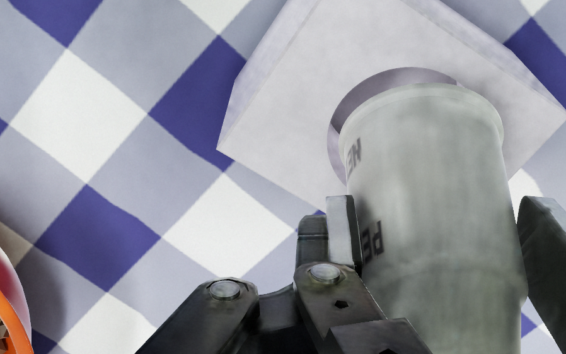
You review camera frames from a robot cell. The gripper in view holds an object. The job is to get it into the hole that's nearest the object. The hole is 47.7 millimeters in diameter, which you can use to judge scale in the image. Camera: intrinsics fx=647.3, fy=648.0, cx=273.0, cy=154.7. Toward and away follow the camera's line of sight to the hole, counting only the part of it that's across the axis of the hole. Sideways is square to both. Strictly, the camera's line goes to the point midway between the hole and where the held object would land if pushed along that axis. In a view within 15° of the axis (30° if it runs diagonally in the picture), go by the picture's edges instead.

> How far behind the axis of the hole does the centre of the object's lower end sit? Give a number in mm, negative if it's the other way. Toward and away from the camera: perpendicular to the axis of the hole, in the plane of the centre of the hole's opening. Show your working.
Leading end at [418, 140], hole at [404, 140]
Gap along the axis ≈ 12.6 mm
Pushed straight in, it lands at [412, 122]
Its miss has a component of 15.2 px toward the viewer
Scale that way ≈ 2.94 px/mm
Offset = 15.2 / 2.94 = 5.2 mm
=> -5.2
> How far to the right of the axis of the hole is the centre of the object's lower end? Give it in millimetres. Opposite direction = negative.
+4.0
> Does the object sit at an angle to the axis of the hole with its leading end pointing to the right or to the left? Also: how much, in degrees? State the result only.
9° right
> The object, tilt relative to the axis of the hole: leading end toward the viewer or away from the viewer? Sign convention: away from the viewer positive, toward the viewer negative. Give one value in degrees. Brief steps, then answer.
If it were straight, the object would be seen about 27° from end-on
It's seen about 49° from end-on
Its tail end leans 49 - 27 = 22° away from the viewer, so its leading end points toward the viewer
=> -22
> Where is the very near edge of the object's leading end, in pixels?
[395, 86]
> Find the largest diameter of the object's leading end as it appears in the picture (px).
164
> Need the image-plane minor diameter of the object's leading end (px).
106
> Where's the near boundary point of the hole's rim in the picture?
[380, 72]
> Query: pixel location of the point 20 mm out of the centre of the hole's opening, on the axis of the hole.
[414, 171]
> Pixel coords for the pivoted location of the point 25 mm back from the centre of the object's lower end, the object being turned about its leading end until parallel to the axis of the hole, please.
[434, 183]
